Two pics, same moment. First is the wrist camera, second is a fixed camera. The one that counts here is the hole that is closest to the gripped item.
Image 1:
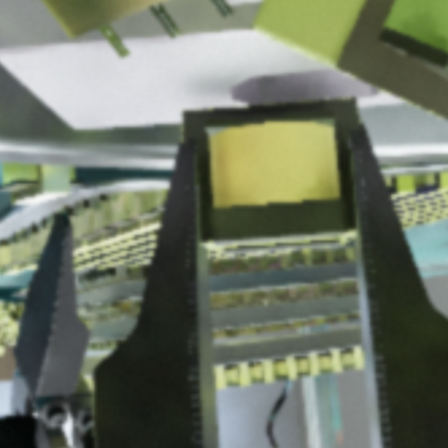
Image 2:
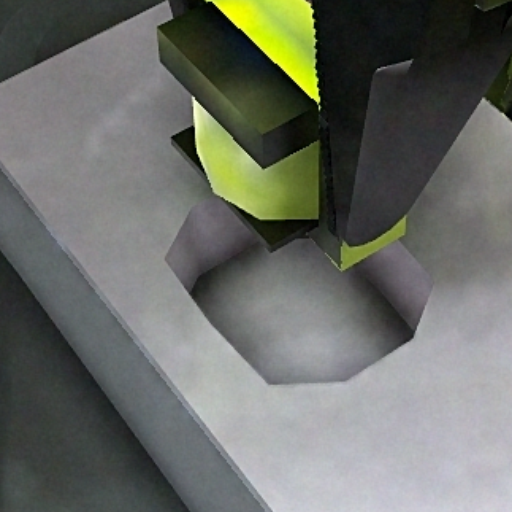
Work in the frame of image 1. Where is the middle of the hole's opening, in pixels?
(316, 87)

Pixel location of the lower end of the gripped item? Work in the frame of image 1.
(270, 110)

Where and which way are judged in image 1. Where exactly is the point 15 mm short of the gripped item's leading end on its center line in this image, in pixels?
(278, 215)

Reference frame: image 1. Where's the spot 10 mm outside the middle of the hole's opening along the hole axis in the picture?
(323, 153)

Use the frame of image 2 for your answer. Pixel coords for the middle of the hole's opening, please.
(297, 270)

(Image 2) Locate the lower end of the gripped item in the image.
(297, 174)

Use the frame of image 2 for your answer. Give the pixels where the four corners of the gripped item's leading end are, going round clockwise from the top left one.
(198, 119), (257, 88), (404, 234), (341, 271)

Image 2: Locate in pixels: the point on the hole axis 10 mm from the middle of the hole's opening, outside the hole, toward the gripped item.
(295, 204)

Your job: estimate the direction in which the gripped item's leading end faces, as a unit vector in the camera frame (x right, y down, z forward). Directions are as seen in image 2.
[0.05, 0.72, 0.69]

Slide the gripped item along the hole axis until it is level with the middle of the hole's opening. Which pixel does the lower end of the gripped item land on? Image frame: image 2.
(298, 199)

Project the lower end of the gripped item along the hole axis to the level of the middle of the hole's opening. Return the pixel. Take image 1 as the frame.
(267, 83)

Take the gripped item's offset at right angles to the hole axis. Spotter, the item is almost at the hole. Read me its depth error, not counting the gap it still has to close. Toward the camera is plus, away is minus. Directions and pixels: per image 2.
-9 mm

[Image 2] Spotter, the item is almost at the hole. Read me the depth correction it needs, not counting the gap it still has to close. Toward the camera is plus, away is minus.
+9 mm

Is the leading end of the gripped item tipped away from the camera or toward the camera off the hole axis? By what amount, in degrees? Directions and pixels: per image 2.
Toward, 1 deg

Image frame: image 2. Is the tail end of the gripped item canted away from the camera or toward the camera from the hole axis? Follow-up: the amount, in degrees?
Away, 1 deg

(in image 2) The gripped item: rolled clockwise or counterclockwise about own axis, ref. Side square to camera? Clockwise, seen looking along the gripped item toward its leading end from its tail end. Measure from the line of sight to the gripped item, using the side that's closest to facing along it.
Counterclockwise
